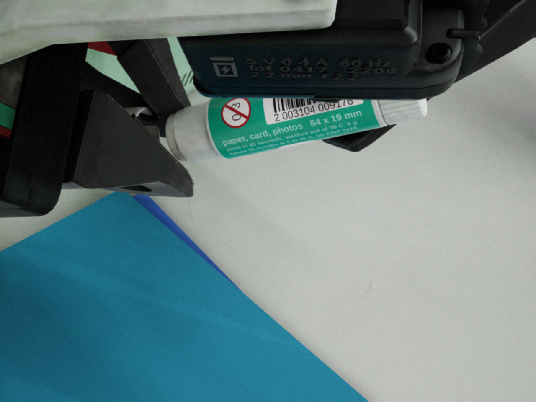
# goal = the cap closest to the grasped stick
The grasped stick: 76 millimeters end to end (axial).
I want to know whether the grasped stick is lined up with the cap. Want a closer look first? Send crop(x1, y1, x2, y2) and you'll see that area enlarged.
crop(80, 0, 390, 310)
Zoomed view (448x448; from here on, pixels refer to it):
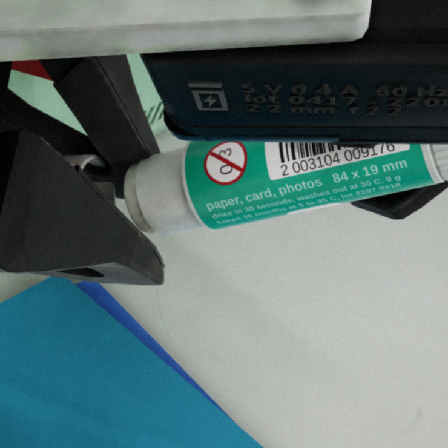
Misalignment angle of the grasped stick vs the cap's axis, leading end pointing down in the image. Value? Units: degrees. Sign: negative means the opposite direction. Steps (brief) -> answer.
Leading end at (141, 199)
50 mm back along its center line: (360, 149)
If it were straight, that would be at (370, 199)
The difference has a component of 49.3 px up in the image
At about 5.06 px/mm, that's 49.3 / 5.06 = 9.7 mm
Its rear end leans asin(9.7 / 50) = 11° that way, so its leading end points down in the image
Answer: 11
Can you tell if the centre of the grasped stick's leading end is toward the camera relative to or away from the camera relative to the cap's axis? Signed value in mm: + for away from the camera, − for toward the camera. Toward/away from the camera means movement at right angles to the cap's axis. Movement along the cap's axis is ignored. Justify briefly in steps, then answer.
Leading end at (141, 199), cap at (96, 200)
Gap along the axis ≈ 10.0 mm
Pushed straight in, it lands at (99, 199)
Its miss has a component of 3.5 px away from the camera
Scale that way ≈ 2.07 px/mm
Offset = 3.5 / 2.07 = 1.7 mm
Answer: 1.7
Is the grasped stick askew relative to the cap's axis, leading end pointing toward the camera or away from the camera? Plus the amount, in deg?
6 degrees away
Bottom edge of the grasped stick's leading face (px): (148, 234)
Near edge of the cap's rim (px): (76, 200)
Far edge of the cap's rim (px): (114, 200)
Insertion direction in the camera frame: [-0.96, -0.03, 0.26]
